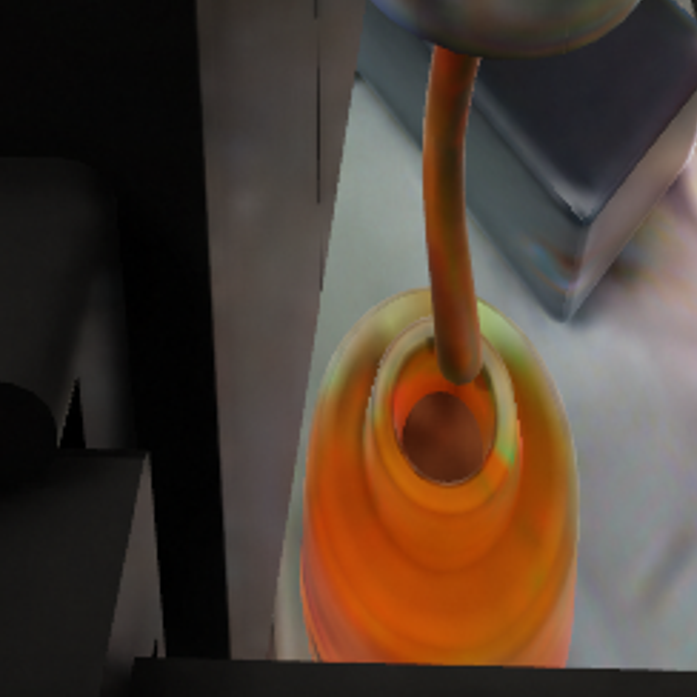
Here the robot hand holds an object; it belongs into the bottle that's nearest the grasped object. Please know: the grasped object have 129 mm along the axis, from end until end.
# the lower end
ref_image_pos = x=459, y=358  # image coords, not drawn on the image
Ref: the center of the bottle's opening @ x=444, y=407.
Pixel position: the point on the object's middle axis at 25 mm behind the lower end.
x=464, y=248

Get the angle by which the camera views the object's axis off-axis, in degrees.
26°

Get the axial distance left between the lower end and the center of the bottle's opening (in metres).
0.001 m

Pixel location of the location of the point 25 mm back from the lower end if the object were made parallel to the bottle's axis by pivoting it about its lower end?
x=464, y=280

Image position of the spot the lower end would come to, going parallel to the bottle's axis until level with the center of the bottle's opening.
x=459, y=362

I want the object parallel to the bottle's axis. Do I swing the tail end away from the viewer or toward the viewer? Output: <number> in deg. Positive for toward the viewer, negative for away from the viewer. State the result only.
8

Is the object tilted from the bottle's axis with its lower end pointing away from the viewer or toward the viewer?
toward

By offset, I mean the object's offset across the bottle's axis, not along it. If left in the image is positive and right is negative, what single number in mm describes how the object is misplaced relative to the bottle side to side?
-2 mm

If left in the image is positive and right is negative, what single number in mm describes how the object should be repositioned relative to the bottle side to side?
+2 mm

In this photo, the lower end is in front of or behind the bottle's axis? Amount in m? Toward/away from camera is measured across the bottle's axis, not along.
behind, 0.005 m

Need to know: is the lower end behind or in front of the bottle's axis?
behind
